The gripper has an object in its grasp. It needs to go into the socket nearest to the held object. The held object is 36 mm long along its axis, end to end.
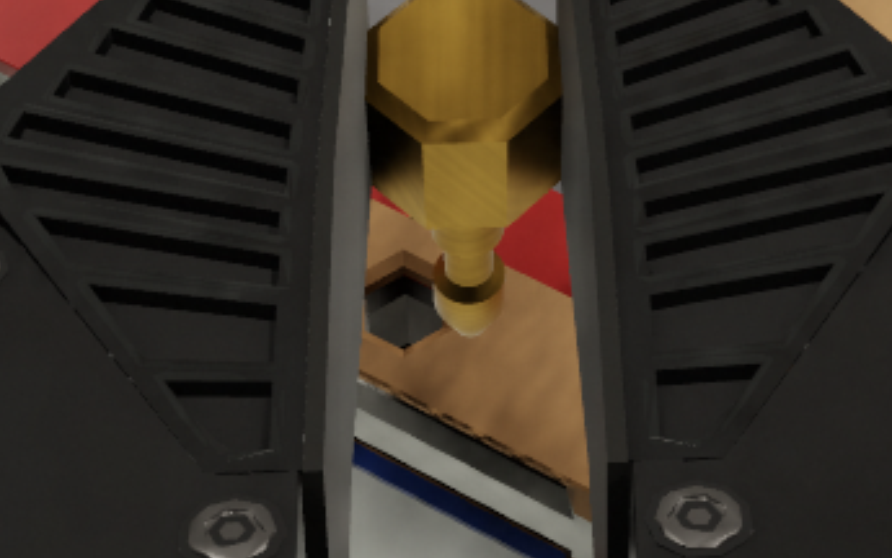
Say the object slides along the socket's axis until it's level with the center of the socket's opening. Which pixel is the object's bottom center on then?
(471, 364)

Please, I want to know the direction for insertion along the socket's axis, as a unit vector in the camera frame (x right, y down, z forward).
[-0.01, 0.59, 0.81]

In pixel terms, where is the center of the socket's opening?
(403, 302)

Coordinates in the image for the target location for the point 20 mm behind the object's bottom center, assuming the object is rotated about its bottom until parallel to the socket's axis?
(467, 219)

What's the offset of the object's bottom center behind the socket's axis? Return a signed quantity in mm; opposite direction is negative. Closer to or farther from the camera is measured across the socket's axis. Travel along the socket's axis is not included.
-6

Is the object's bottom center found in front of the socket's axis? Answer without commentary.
yes

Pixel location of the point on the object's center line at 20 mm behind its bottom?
(466, 184)

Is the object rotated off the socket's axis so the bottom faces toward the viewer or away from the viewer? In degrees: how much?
9.3° toward

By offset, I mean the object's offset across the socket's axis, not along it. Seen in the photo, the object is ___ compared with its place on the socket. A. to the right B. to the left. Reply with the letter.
A

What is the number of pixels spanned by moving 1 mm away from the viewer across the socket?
10.5

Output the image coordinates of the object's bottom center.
(470, 325)

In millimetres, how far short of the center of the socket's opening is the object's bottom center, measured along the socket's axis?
8 mm
